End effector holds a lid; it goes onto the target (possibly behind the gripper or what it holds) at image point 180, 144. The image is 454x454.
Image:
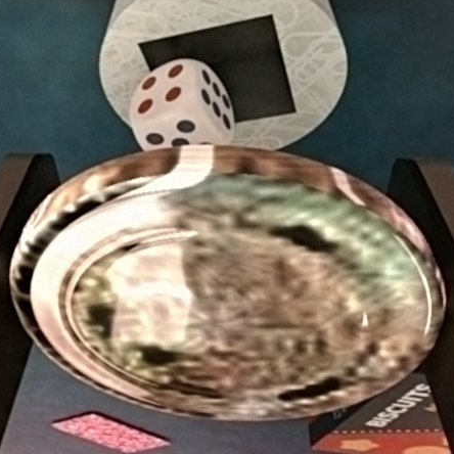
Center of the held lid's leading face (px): (218, 296)
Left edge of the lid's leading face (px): (19, 280)
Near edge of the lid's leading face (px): (231, 145)
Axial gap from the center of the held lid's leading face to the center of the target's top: 32.4 mm
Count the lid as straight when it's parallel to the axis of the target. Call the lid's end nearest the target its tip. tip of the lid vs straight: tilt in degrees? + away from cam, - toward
+6.4°
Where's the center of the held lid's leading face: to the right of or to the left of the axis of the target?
Right
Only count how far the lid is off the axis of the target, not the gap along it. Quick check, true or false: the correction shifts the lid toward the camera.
False
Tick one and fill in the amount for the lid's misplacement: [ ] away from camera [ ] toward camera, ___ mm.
Toward camera, 5.2 mm
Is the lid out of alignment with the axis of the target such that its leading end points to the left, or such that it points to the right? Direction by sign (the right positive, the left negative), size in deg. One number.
+0.7
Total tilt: 6.4°
